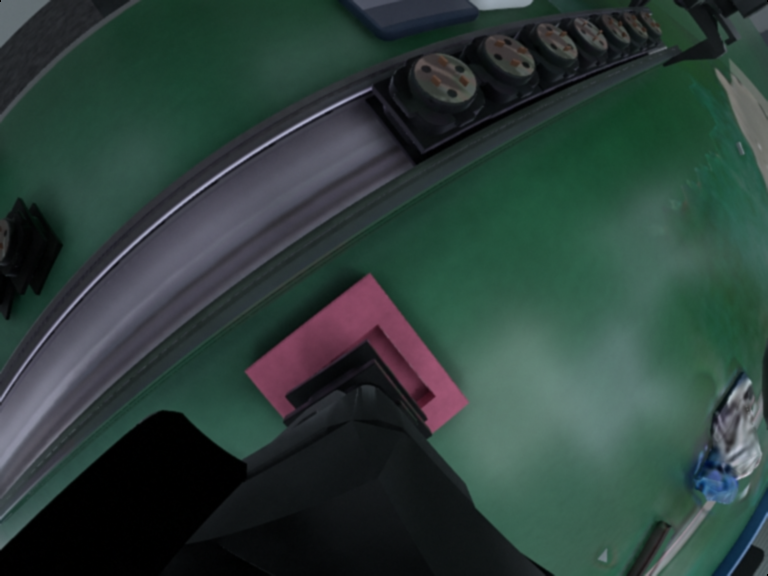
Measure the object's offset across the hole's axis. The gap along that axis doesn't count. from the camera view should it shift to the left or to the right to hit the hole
to the right
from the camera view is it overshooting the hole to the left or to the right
to the left
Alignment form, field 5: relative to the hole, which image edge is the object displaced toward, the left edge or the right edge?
Left edge
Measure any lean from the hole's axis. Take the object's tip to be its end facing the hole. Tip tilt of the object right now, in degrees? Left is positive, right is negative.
-6°
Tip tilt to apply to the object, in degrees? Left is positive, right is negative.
+6°
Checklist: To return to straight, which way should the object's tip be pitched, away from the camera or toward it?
The tip should be pitched 9° away from the camera.
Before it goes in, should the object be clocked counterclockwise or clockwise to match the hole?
counterclockwise
